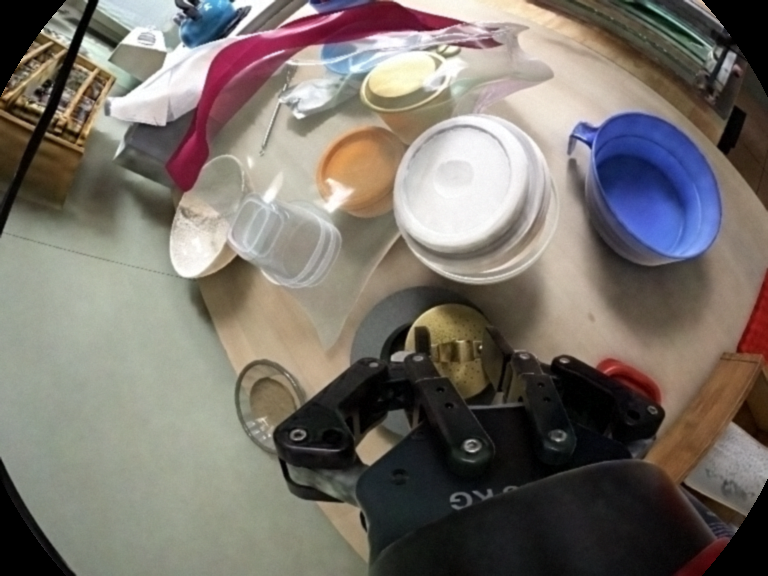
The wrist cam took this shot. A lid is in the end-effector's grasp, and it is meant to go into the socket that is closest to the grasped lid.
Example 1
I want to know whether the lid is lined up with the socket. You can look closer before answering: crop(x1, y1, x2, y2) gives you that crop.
crop(330, 240, 600, 510)
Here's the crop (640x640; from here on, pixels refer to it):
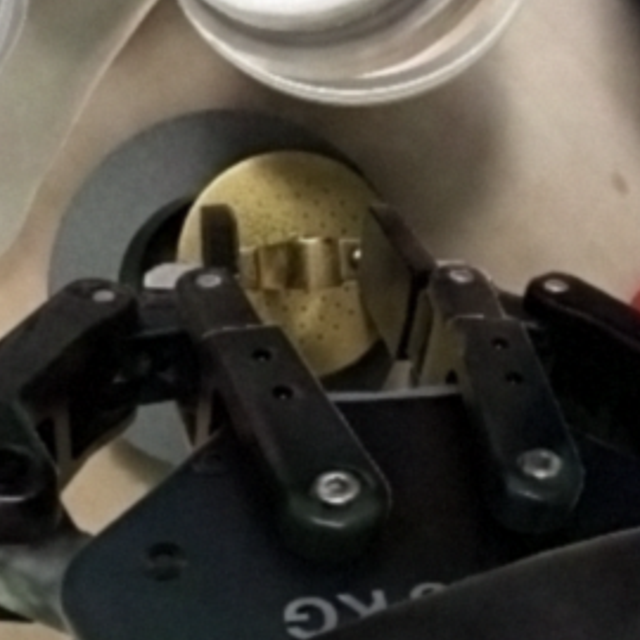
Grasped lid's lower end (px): [291, 266]
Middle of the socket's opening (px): [215, 296]
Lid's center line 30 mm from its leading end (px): [318, 254]
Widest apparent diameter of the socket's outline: 209 px
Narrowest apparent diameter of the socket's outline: 200 px
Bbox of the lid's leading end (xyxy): [176, 153, 399, 381]
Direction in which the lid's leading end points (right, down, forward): [0.04, 0.30, 0.95]
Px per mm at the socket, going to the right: 3.4
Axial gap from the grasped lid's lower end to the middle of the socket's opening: 16.1 mm
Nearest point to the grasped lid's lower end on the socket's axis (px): [199, 302]
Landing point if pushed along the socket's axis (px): [300, 262]
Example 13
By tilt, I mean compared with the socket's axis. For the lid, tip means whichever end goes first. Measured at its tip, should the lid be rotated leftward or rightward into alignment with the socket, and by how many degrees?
Rightward, 19.4°
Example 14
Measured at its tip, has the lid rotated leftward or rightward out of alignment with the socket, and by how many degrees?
Leftward, 19.4°
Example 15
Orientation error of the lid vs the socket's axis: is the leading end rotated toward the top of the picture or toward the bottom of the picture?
Down
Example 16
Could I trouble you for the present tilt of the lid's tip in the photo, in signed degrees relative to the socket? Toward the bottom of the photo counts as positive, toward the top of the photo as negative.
+8.2°
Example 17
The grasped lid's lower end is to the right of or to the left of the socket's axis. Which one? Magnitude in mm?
Right, 24.3 mm
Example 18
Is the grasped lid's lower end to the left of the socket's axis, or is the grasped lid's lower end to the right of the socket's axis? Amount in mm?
Right, 24.3 mm
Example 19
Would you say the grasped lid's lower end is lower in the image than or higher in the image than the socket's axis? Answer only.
Higher
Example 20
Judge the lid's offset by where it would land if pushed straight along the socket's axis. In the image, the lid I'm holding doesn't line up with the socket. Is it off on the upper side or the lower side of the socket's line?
upper
